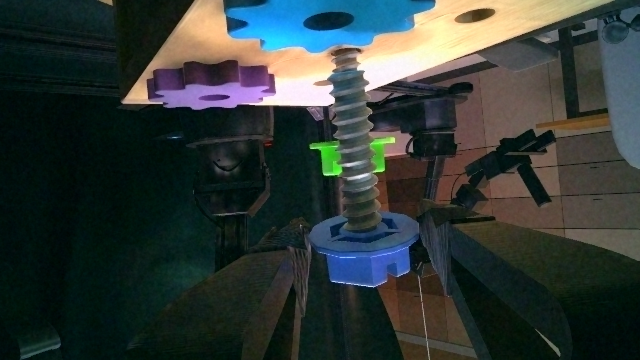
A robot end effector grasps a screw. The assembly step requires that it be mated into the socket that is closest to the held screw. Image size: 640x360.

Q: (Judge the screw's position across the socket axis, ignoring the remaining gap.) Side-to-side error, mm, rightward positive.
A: 3.2 mm
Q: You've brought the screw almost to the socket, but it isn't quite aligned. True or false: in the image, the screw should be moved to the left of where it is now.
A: True
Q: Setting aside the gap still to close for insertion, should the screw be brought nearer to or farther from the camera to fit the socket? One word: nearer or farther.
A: nearer
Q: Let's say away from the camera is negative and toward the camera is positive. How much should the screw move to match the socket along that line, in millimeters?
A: +8.8 mm
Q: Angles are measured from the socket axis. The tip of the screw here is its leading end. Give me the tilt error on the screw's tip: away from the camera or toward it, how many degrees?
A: Toward the camera, 14.3°
